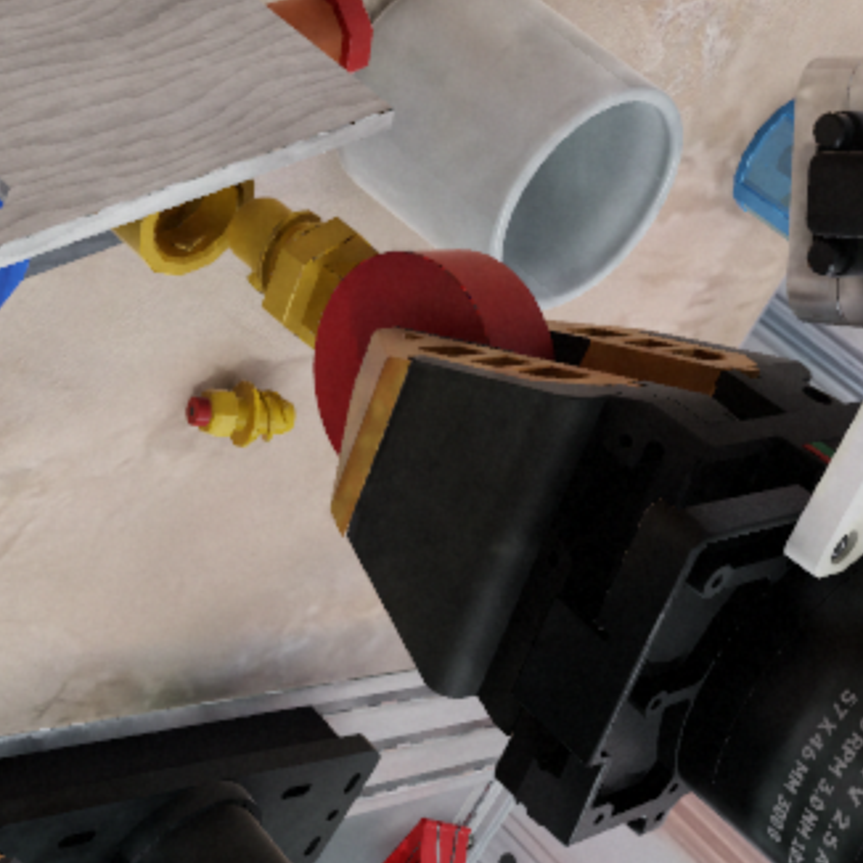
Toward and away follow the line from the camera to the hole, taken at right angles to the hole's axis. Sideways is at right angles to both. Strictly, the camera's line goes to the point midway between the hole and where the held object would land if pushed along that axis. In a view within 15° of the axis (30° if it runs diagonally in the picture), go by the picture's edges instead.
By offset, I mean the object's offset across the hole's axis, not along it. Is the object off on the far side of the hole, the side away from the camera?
Yes
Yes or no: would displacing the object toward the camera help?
Yes
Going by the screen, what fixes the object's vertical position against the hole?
Bring it lower
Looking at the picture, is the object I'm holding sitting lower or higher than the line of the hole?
higher
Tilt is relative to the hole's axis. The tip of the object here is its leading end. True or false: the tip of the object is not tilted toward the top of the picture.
True
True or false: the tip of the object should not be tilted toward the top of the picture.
False
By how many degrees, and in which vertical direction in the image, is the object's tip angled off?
2° down
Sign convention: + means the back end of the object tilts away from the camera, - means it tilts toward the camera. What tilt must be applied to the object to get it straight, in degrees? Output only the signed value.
+3
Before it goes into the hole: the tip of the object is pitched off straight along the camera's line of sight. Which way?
Away from the lens
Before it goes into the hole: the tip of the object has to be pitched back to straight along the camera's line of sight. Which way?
Toward the lens
